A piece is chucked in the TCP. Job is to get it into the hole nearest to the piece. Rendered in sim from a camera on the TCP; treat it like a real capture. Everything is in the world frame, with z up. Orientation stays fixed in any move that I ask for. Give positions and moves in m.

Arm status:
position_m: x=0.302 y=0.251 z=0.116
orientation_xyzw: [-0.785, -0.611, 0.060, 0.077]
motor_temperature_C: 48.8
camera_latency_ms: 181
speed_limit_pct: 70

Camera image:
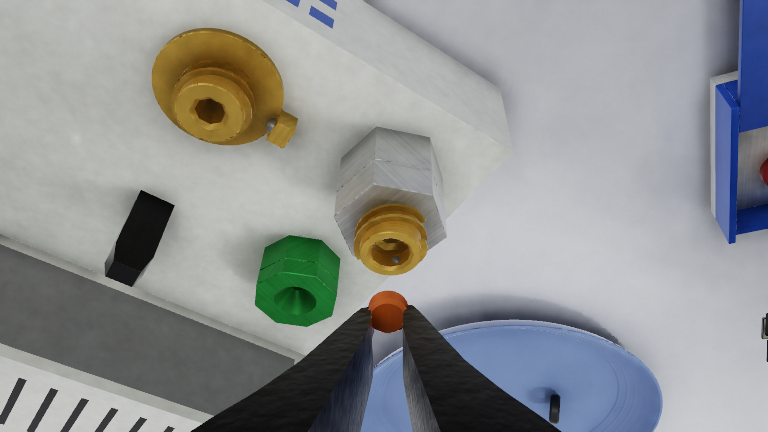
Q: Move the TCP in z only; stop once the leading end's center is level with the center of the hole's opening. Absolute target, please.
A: x=0.302 y=0.251 z=0.096

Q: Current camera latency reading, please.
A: 181 ms
